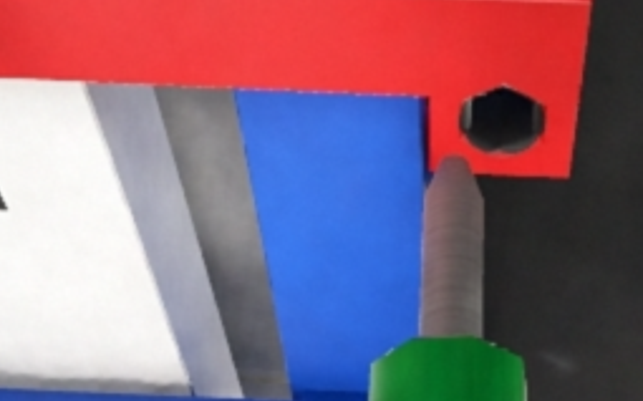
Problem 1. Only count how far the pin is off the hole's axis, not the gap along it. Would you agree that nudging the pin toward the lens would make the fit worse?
Yes
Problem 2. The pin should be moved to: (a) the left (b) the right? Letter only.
b
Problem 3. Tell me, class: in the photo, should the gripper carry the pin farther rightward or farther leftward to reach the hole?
It should carry it farther rightward.
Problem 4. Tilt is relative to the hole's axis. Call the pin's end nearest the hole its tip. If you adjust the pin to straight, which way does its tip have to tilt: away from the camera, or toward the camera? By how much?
Away from the camera, 7 degrees
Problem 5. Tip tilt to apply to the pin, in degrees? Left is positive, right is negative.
-2°
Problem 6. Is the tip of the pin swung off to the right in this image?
No.
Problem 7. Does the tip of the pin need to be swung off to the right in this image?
Yes.
